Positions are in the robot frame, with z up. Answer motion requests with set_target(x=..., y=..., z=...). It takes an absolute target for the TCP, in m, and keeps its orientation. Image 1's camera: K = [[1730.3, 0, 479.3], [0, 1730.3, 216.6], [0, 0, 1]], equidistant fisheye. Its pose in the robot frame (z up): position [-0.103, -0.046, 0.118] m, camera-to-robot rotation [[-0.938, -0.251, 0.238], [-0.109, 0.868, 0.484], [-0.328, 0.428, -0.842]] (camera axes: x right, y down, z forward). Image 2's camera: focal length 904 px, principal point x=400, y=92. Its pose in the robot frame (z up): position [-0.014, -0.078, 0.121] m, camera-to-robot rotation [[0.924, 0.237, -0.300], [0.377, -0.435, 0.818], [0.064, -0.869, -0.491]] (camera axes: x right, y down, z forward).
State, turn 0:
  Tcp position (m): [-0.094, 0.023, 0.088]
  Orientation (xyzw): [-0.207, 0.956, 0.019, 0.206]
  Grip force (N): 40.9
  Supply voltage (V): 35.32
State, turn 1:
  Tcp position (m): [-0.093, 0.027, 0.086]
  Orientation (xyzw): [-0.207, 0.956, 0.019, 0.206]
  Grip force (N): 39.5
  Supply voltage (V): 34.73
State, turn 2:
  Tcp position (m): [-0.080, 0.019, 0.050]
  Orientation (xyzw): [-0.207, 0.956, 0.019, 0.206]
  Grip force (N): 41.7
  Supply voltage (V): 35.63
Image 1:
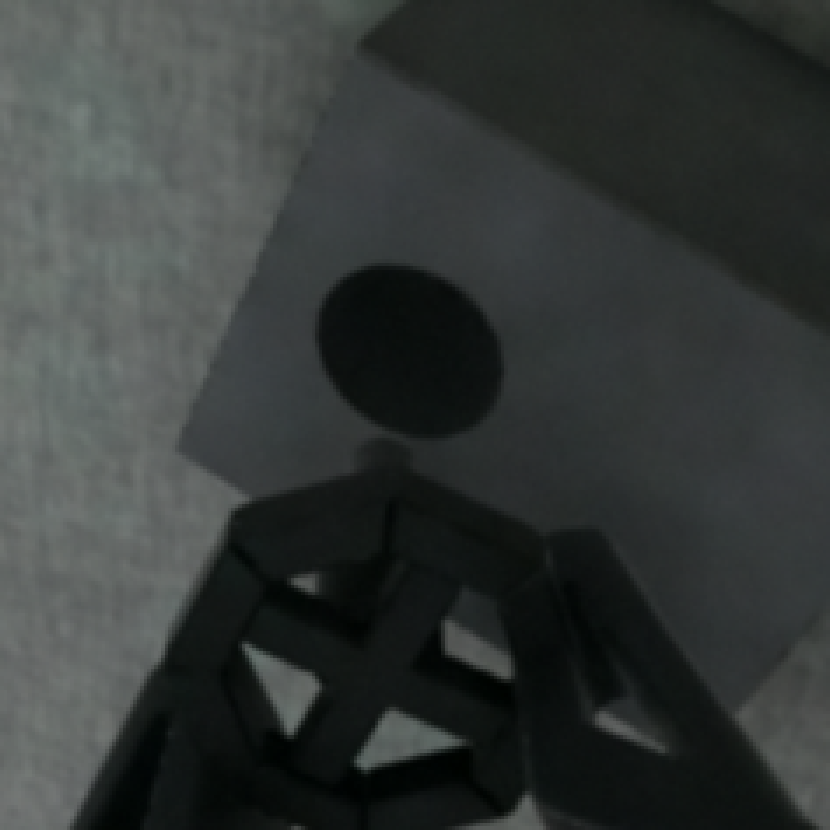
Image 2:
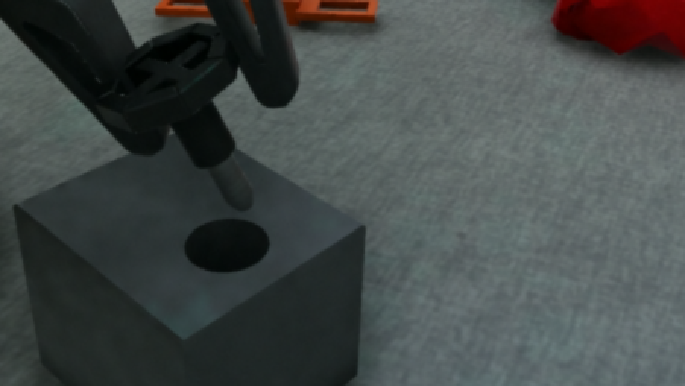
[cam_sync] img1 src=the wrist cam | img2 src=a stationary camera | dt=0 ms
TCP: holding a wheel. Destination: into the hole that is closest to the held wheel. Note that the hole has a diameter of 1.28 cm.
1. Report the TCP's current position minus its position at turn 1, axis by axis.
[0.013, -0.008, -0.036]

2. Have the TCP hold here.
set_target(x=-0.080, y=0.019, z=0.050)
